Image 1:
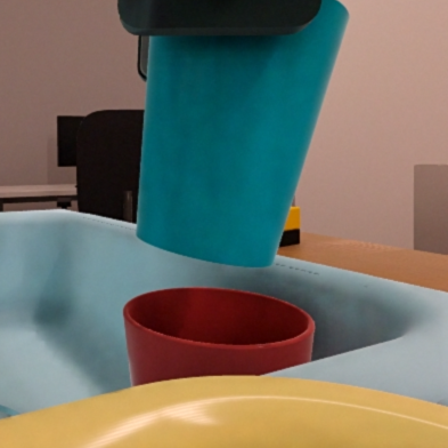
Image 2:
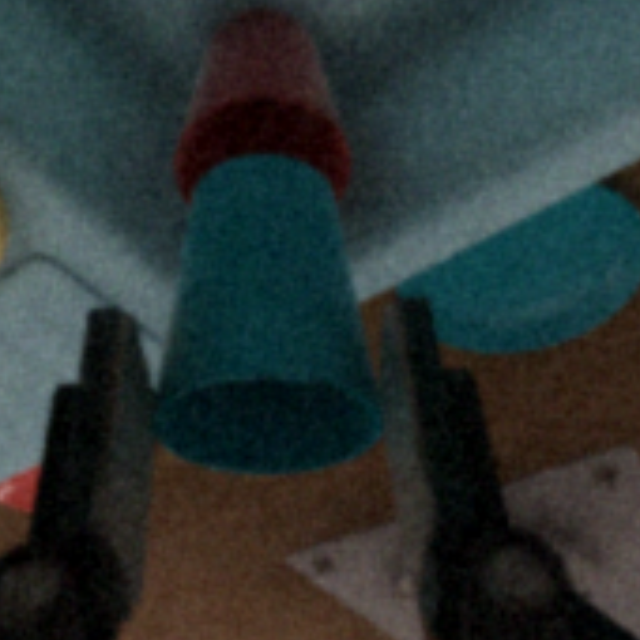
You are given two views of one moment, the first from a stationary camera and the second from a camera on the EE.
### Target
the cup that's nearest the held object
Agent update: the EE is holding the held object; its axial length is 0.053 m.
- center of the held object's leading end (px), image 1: (201, 247)
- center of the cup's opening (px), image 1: (213, 311)
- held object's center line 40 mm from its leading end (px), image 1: (233, 74)
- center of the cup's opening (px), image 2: (262, 171)
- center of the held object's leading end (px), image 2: (262, 202)
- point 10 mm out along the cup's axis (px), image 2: (262, 197)
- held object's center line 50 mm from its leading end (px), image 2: (266, 413)
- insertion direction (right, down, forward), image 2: [0.03, -0.66, 0.75]
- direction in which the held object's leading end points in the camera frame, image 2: [0.01, -0.78, 0.62]
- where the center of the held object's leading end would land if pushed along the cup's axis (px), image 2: (262, 162)
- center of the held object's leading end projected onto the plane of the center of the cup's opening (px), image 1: (202, 310)
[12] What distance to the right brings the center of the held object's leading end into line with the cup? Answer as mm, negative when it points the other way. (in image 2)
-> 0
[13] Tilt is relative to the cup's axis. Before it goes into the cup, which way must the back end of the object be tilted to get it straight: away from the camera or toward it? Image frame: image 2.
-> The back end must be tilted 10° toward the camera.
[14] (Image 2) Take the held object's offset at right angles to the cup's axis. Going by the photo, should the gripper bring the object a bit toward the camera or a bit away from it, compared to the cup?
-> A bit away from the camera, 2 mm.
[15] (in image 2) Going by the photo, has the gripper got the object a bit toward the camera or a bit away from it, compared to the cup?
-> A bit toward the camera, 2 mm.
